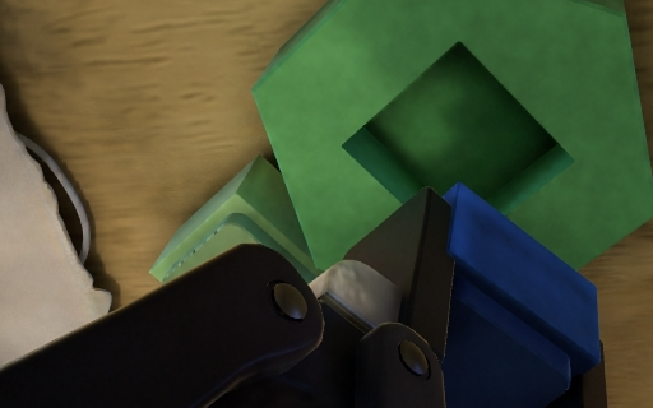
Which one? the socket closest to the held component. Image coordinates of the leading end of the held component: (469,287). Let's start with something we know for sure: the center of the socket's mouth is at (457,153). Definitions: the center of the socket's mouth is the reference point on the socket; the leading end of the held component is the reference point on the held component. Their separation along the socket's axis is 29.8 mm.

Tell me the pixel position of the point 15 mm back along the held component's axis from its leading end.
(462,344)
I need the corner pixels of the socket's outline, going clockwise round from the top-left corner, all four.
(340,145), (459,40), (575,161), (455,253)
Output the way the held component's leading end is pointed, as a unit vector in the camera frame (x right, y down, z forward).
[0.08, -0.57, 0.82]
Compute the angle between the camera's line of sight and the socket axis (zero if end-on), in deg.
26.5
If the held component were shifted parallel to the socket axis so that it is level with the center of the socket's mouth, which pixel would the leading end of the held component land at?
(480,206)
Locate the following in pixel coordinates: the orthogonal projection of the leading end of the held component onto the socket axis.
(441,229)
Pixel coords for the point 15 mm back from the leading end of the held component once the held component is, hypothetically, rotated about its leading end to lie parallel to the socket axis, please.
(461,338)
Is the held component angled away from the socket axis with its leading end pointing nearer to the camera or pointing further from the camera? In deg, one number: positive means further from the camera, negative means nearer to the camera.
-5.0
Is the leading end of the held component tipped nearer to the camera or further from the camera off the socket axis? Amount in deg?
5.0° nearer
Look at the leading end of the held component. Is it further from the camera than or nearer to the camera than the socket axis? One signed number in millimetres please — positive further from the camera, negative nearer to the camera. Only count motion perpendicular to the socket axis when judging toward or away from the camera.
11
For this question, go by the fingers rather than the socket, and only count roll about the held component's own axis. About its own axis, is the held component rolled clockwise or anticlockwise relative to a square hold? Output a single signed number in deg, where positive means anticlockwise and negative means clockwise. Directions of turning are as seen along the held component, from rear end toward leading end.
5.4
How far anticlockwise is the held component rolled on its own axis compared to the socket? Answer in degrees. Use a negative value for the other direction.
5.2
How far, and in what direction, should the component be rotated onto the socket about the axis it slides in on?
5.2 degrees clockwise
